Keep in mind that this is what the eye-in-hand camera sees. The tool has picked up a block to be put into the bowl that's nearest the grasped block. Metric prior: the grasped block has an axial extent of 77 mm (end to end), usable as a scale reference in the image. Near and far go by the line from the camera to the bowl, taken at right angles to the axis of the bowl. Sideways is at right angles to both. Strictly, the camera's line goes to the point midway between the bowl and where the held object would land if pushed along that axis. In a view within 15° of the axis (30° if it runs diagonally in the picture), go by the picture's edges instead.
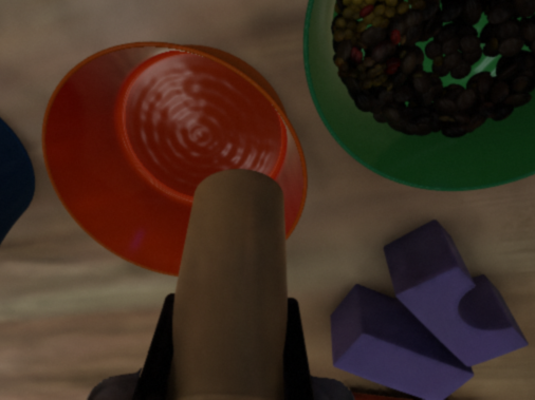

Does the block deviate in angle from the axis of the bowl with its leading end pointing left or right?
Left
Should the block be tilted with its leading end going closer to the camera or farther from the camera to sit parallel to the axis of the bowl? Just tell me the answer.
Farther
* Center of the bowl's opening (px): [172, 178]
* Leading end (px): [239, 198]
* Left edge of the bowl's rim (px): [46, 121]
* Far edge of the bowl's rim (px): [137, 261]
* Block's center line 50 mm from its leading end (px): [234, 317]
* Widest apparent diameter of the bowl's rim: 268 px
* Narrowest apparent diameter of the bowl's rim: 213 px
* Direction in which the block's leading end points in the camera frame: [-0.04, -0.68, 0.73]
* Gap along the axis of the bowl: 6.9 mm
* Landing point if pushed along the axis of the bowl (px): [242, 189]
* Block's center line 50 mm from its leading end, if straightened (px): [209, 292]
